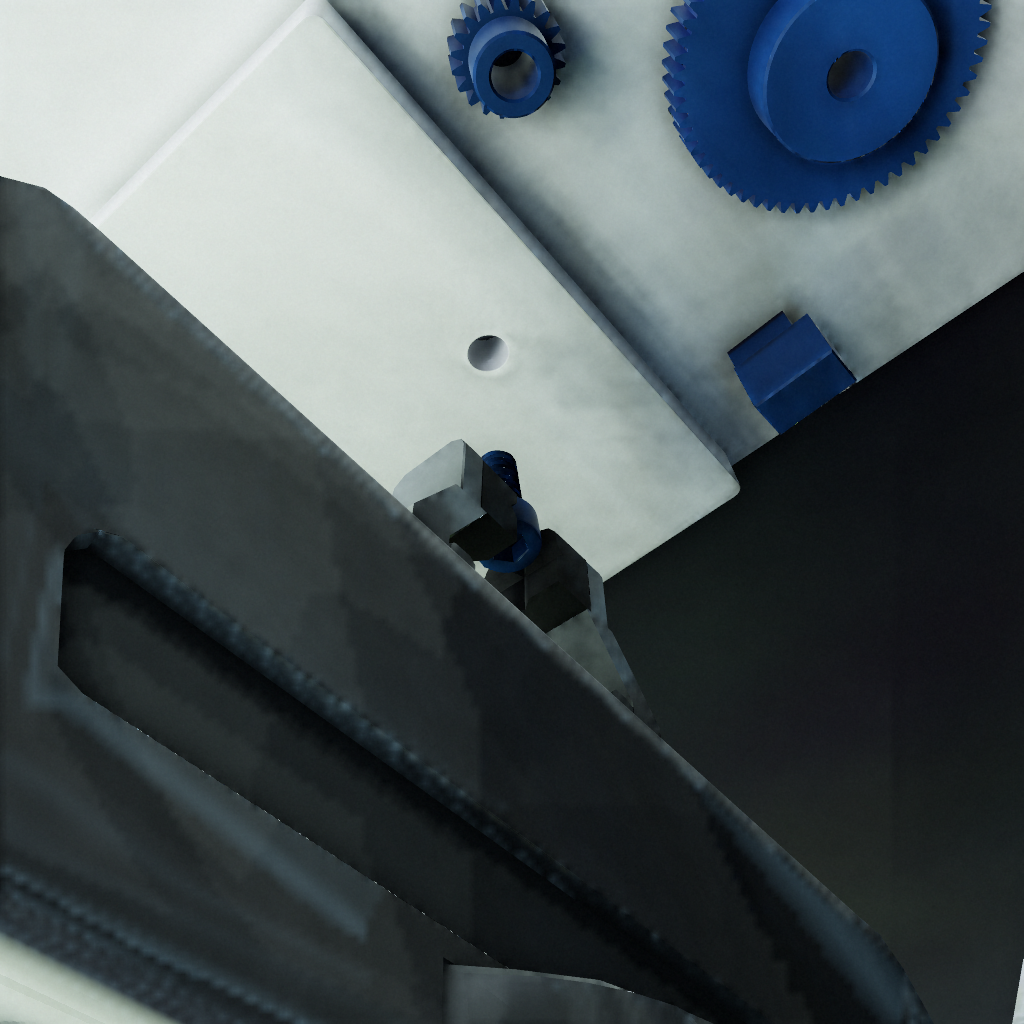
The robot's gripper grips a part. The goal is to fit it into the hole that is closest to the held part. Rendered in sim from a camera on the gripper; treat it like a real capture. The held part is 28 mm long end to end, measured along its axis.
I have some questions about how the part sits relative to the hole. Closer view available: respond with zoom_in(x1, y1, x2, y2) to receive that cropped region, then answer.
zoom_in(350, 280, 590, 520)
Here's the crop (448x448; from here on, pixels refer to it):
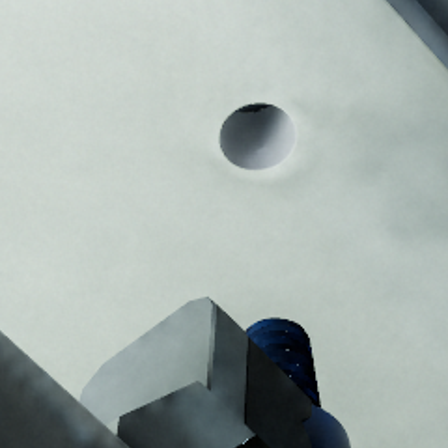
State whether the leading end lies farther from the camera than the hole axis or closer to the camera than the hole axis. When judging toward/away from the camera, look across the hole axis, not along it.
farther
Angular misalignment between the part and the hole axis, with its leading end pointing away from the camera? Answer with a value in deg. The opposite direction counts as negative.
5
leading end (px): (273, 345)
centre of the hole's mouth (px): (258, 137)
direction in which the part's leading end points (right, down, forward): [-0.08, -0.57, 0.82]
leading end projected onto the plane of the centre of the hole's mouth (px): (249, 199)
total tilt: 5°
